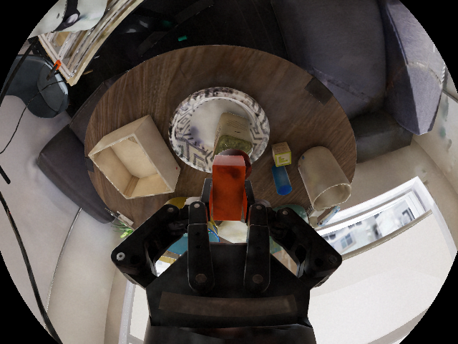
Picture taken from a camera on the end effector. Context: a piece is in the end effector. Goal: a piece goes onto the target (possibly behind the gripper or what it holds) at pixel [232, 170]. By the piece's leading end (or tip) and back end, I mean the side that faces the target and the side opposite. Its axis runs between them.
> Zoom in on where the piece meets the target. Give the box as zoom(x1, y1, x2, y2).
zoom(190, 120, 290, 220)
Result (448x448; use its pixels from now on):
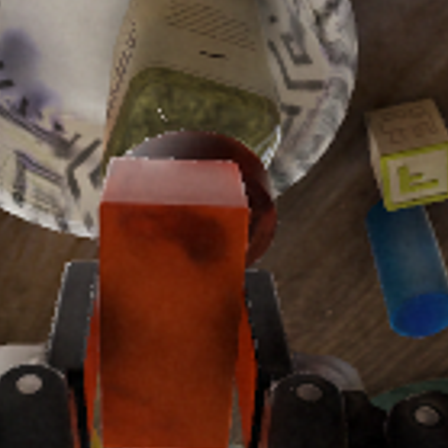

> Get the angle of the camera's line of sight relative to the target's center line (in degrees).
44°

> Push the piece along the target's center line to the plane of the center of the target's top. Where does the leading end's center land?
[170, 228]

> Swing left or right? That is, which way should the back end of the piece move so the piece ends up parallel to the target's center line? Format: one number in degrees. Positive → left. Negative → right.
0

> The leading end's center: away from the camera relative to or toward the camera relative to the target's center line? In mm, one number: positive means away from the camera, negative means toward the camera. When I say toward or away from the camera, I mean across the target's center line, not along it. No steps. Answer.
0.0

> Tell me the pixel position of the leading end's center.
[169, 276]

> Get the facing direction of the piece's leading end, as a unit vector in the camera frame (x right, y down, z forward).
[0.00, -0.40, 0.92]

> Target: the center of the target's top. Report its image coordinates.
[191, 227]

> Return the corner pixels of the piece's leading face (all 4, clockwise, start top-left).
[109, 156], [237, 160], [221, 380], [110, 377]

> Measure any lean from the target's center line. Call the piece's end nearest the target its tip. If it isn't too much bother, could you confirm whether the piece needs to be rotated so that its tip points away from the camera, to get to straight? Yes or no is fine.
No

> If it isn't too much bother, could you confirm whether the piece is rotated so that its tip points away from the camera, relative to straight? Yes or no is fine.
Yes

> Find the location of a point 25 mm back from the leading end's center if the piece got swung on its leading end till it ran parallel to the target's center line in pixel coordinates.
[168, 361]

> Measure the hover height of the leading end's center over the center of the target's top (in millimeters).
16.9 mm
